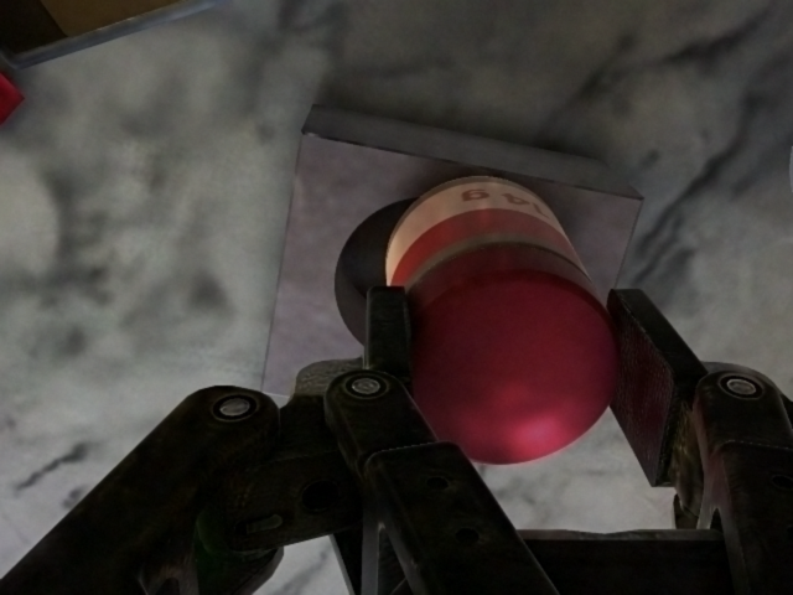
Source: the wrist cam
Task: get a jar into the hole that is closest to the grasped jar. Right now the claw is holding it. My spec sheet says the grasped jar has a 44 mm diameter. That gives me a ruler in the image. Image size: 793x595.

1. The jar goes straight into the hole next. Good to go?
Not yet. Swing the jar's back end 6° towards the camera, pivoting on its leading end. Shift the jar 13.4 mm left and 5.4 mm away from the camera. Then guide it straight in.
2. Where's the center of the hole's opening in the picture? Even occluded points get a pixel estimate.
(425, 285)
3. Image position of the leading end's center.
(474, 257)
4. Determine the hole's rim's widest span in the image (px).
182 px
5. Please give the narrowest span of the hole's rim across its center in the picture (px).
169 px
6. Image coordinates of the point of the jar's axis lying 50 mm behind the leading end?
(506, 367)
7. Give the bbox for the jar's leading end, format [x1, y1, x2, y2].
[387, 174, 561, 333]
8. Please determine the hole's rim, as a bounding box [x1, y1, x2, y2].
[335, 197, 515, 366]
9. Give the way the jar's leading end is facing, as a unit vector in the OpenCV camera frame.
[-0.04, -0.46, 0.89]
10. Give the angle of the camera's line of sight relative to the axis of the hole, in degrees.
21°
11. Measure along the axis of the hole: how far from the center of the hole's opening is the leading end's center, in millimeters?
2.9 mm
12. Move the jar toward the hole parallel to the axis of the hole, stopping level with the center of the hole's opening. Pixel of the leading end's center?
(473, 254)
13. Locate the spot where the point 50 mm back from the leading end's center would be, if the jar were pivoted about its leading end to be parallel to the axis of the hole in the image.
(502, 344)
